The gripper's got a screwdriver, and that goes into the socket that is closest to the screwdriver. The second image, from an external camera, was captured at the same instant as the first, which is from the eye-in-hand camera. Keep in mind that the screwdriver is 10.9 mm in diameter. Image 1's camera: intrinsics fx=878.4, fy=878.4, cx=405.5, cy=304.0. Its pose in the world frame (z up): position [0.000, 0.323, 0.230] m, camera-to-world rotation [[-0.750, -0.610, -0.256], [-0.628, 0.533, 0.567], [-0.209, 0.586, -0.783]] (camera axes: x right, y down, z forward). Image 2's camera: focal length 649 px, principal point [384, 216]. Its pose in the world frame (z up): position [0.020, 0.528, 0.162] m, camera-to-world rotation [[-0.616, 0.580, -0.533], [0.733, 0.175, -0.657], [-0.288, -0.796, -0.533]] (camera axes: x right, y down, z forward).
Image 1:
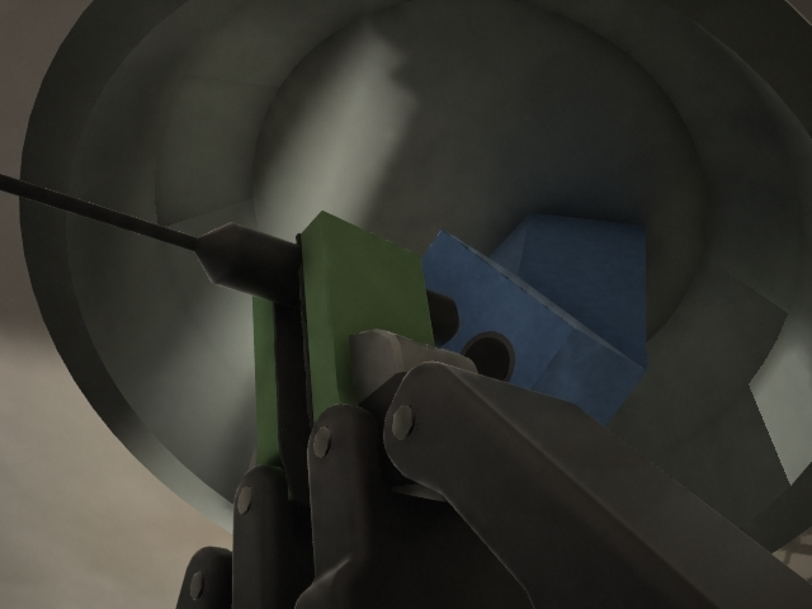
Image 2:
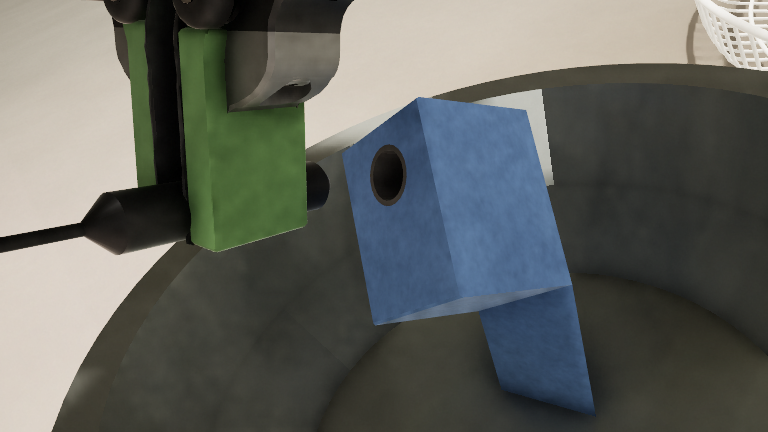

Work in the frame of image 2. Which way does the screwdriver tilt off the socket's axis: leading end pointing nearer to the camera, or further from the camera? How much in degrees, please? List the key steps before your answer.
If it were straight, the screwdriver would be seen about 60° from end-on
It's seen about 46° from end-on
Its back end leans 60 - 46 = 14° nearer to the camera, so its leading end points further from the camera
=> 14° further
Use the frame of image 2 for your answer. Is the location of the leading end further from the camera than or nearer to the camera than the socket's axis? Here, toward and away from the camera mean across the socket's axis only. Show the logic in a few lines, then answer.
Image 2: leading end at [320, 183], socket at [387, 175]
Image 1: leading end at [450, 325], socket at [485, 364]
Let g be the gap along the axis, d the offset away from image 2's camera, and s the offset downward in image 2
s ≈ 2.3 mm
In image 2 it looks 15.2 mm out along the axis: 0.81 g + 0.59 d - 0.01 s = 15.2
In image 1 it looks 9.4 mm out along the axis: 0.58 g - 0.46 d + 0.67 s = 9.4
Solving: g = 16.3 mm, d = 3.4 mm
=> Further
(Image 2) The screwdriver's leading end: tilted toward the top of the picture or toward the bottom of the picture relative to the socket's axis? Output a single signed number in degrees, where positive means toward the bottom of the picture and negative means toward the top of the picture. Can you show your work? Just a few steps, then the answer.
Leading end at [320, 183]
50 mm back along its center line: [111, 223]
If it were straight, that would be at [84, 179]
The difference has a component of 41.8 px toward the bottom of the picture
At about 5.66 px/mm, that's 41.8 / 5.66 = 7.4 mm
Its back end leans asin(7.4 / 50) = 9° that way, so its leading end points toward the top of the picture
=> -9
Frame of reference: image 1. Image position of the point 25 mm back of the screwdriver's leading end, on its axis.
[346, 292]
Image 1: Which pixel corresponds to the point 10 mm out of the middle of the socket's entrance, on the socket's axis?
[459, 352]
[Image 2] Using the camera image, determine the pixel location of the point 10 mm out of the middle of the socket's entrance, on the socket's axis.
[352, 174]
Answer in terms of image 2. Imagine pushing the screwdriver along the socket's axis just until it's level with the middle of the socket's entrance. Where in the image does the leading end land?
[379, 184]
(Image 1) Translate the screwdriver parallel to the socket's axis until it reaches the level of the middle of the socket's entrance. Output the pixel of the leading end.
[493, 346]
